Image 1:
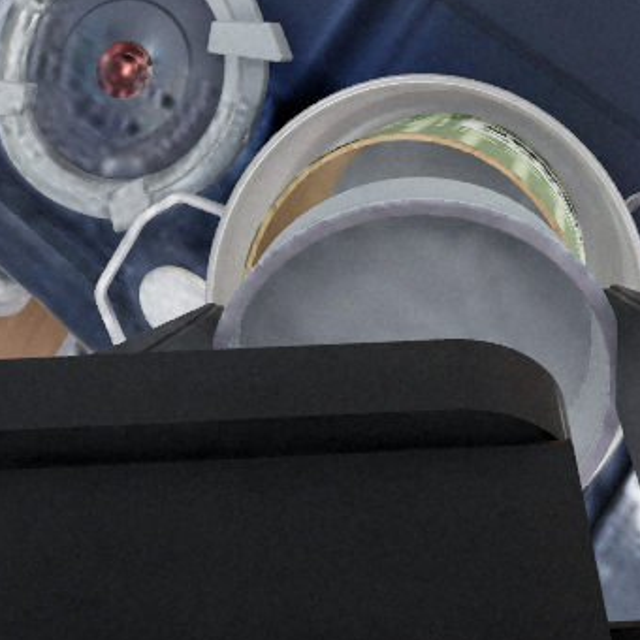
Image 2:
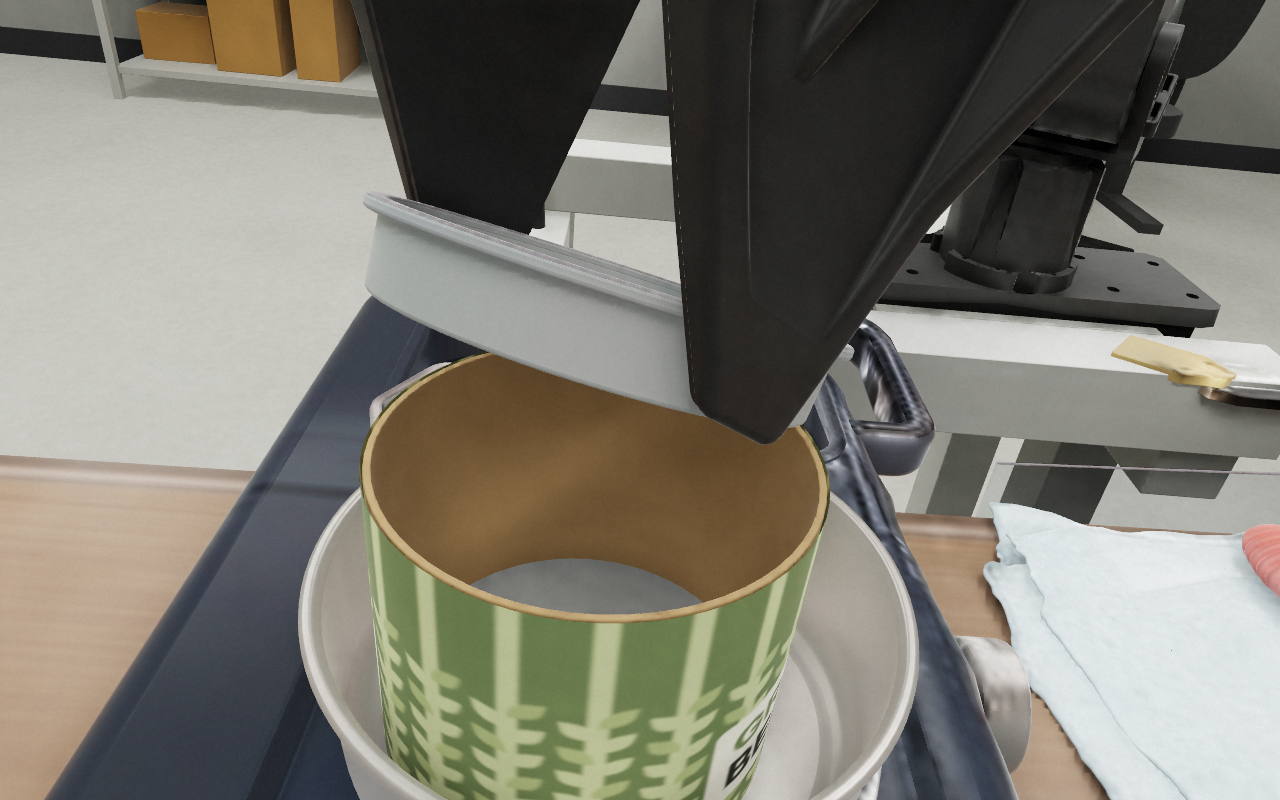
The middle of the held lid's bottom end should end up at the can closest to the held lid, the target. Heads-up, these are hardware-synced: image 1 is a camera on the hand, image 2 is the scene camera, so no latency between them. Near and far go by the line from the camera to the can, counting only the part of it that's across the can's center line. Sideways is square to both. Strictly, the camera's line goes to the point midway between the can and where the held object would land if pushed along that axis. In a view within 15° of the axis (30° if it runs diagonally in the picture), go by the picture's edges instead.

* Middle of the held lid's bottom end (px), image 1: (416, 339)
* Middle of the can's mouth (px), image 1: (407, 315)
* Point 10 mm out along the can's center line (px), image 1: (398, 331)
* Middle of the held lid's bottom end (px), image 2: (590, 348)
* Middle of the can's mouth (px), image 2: (599, 451)
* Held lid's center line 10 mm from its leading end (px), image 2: (613, 275)
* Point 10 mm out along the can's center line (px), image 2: (604, 389)
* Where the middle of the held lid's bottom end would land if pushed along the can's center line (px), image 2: (584, 437)
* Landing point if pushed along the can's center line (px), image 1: (428, 314)
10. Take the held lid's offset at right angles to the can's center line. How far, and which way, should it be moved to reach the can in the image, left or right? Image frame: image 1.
3 mm left
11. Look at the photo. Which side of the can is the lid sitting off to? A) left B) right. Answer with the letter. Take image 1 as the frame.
B
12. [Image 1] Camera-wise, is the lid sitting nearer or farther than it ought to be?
nearer
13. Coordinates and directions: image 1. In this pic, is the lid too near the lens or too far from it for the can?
Too near
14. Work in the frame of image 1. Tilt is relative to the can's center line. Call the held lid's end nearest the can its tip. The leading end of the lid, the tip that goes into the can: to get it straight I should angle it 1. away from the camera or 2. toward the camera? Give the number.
1
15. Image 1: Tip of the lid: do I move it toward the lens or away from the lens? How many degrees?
Away from the lens, 15°
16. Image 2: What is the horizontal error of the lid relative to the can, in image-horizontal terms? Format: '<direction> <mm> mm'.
left 2 mm
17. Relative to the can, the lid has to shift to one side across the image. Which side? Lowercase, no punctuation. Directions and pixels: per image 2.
right
